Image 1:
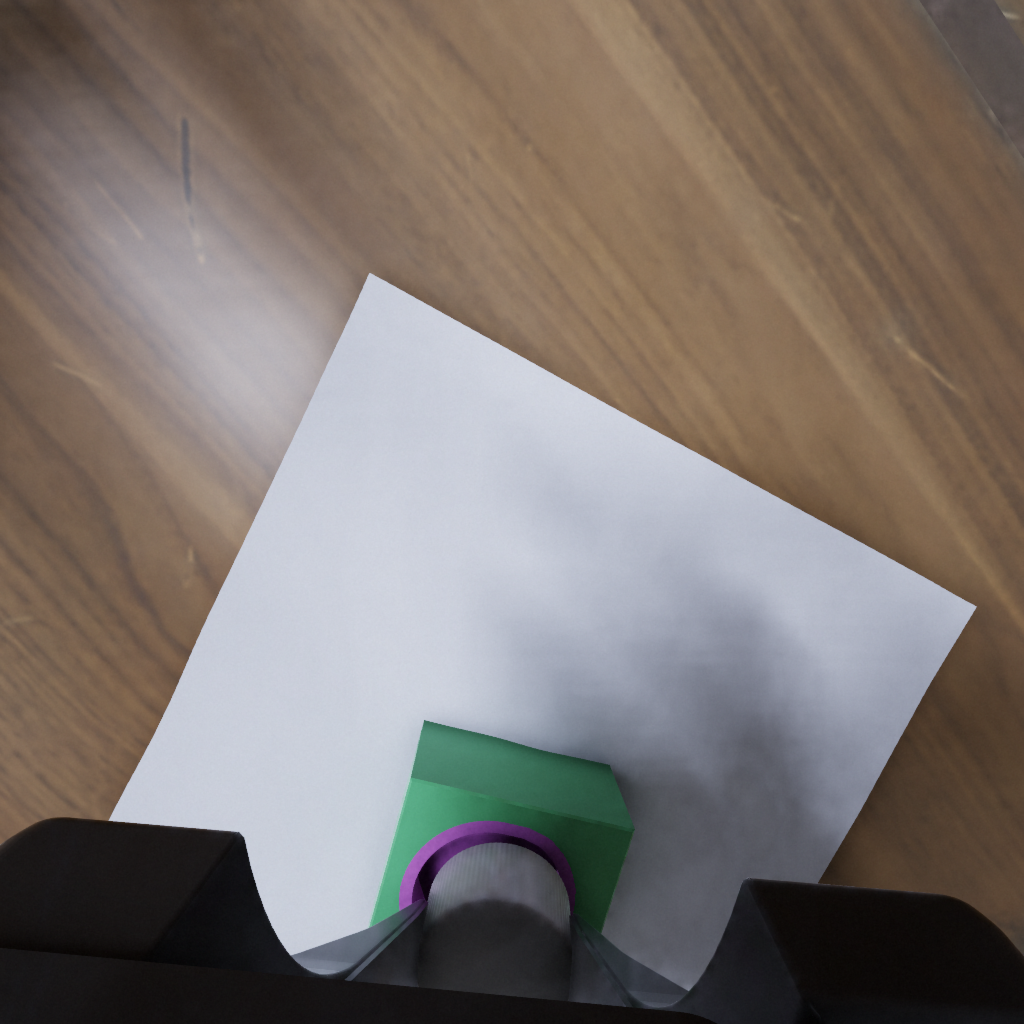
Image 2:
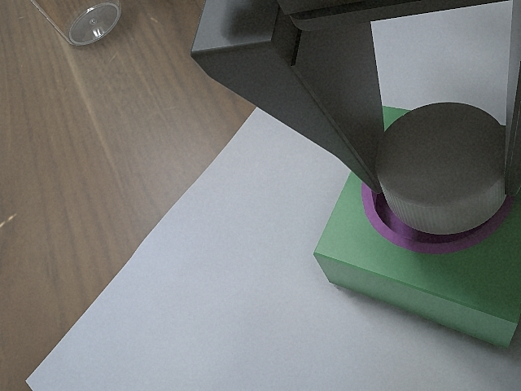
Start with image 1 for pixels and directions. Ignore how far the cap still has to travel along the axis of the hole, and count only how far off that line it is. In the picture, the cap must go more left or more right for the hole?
More left

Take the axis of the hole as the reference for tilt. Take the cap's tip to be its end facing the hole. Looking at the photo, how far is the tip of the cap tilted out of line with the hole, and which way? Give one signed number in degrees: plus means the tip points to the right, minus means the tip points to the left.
5°

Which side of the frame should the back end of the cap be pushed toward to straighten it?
Right
